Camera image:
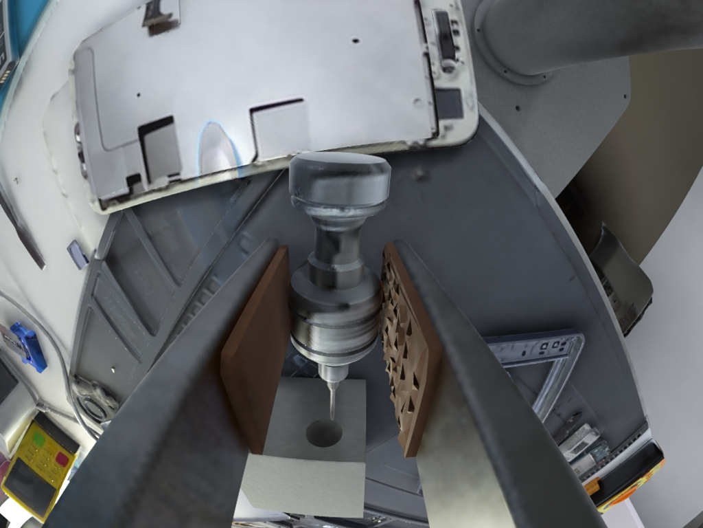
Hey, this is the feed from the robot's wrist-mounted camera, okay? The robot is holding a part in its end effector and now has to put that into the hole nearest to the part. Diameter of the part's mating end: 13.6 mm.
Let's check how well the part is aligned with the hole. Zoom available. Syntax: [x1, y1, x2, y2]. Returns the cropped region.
[270, 300, 450, 480]
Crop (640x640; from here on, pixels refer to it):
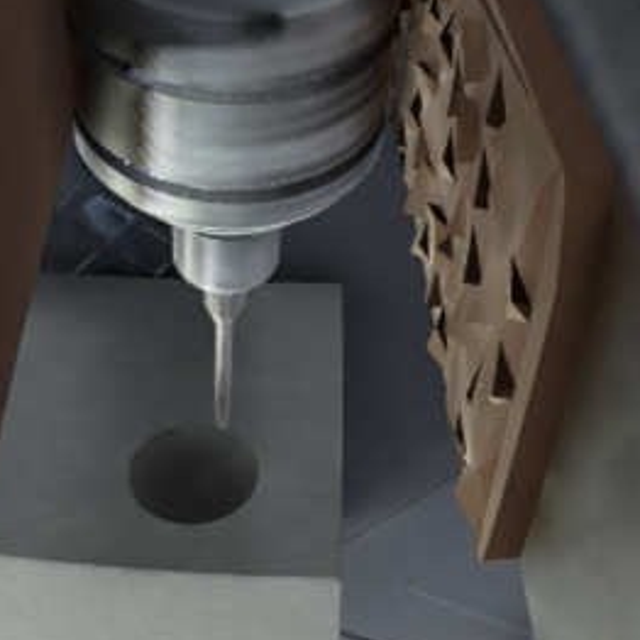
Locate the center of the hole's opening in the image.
(193,472)
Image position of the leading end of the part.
(221,427)
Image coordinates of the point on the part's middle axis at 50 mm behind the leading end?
(232,53)
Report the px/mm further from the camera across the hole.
7.1
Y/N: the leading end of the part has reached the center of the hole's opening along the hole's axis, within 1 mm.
No
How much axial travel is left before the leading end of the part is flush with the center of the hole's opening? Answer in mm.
6.3 mm
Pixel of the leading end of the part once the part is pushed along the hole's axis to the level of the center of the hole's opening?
(224,461)
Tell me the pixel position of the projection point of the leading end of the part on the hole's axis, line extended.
(188,438)
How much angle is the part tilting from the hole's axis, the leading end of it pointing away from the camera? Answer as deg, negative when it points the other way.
4
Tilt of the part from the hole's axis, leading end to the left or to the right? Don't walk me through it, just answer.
Left
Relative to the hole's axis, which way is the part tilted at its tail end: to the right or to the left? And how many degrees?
Right, 3°
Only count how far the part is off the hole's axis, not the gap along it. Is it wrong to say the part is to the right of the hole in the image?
No
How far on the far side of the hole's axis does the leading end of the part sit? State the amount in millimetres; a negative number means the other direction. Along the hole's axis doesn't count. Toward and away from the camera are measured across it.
1.2
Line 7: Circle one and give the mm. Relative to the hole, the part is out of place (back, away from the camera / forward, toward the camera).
Back, away from the camera, 1.2 mm
